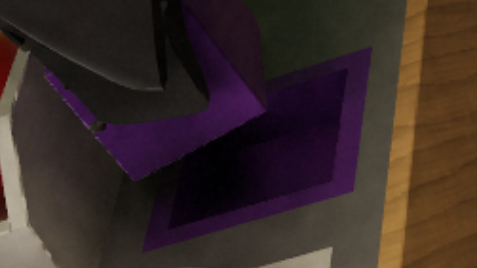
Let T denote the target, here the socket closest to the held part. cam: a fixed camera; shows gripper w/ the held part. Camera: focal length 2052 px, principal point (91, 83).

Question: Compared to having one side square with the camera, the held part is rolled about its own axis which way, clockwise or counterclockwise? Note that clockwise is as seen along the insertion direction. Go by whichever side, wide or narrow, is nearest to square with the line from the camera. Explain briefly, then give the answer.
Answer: Across its lower end, its midline runs from (133, 138) to (265, 66)
Square to the camera, that would run from (137, 151) to (259, 53)
So it's rolled about 20° clockwise
So: Clockwise
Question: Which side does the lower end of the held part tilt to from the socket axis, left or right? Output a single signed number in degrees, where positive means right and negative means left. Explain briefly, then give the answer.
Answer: Lower end at (198, 102)
10 mm back along its center line: (159, 53)
If it were straight, that would be at (165, 49)
The difference has a component of 7.4 px left
At about 7.23 px/mm, that's 7.4 / 7.23 = 1.0 mm
Its upper end leans asin(1.0 / 10) = 6° that way, so its lower end points right
So: 6
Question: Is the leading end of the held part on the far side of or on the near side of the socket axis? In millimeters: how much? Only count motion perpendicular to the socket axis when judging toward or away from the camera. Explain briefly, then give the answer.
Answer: Lower end at (198, 102), socket at (259, 147)
Gap along the axis ≈ 8.1 mm
Pushed straight in, it lands at (224, 144)
Its miss has a component of 21.1 px to the far side
Scale that way ≈ 3.72 px/mm
Offset = 21.1 / 3.72 = 5.7 mm
So: 5.7 mm to the far side
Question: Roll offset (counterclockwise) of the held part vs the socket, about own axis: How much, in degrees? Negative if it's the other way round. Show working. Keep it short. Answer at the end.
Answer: Across its lower end, its midline runs from (133, 138) to (265, 66)
Matched to the socket, that would run from (135, 128) to (264, 75)
So it's rolled about 11° counterclockwise
So: 11
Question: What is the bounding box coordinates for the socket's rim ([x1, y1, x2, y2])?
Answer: [166, 67, 349, 230]
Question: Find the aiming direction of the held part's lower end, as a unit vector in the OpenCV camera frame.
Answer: [0.57, 0.68, 0.46]
